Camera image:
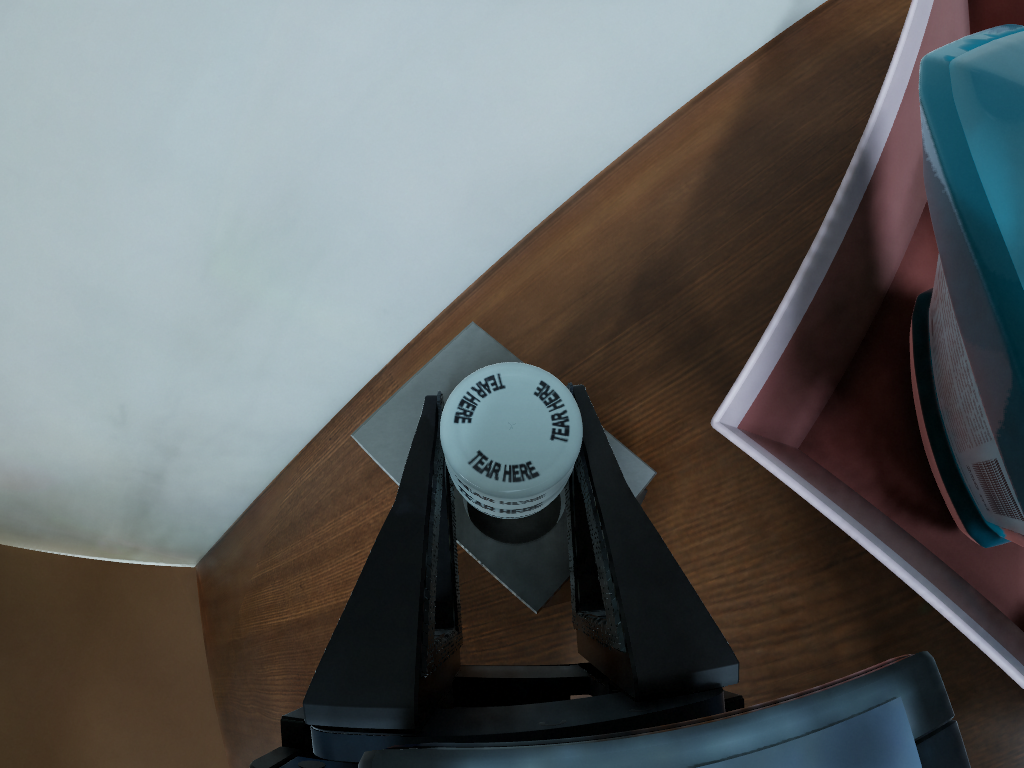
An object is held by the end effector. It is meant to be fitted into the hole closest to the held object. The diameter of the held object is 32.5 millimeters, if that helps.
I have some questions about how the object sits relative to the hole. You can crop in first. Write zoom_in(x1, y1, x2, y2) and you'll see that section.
zoom_in(400, 340, 640, 580)
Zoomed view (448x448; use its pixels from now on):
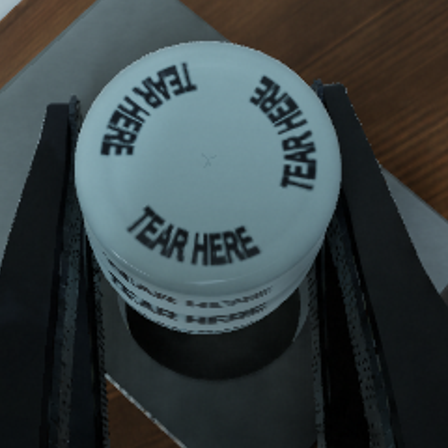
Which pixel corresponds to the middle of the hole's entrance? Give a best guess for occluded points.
[214, 283]
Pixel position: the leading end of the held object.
[204, 228]
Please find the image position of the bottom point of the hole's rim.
[214, 380]
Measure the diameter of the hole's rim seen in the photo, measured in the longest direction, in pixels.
195
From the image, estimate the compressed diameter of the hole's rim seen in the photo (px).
189
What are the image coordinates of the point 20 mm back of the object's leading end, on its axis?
[206, 190]
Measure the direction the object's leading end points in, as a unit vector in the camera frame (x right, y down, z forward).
[-0.02, 0.39, 0.92]
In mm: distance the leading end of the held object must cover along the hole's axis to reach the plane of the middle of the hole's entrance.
Hard to tell from nearly end-on: probably 16 to 33 mm. A side view would help.
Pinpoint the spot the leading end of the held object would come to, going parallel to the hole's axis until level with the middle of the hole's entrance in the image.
[203, 267]
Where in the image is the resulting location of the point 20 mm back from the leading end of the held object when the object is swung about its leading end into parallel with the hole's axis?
[205, 187]
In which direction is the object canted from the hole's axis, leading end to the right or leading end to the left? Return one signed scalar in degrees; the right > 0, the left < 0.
-1
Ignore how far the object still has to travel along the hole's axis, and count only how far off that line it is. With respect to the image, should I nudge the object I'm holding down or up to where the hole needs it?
down
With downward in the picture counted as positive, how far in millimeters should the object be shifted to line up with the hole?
+2.9 mm
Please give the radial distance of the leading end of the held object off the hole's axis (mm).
3.4
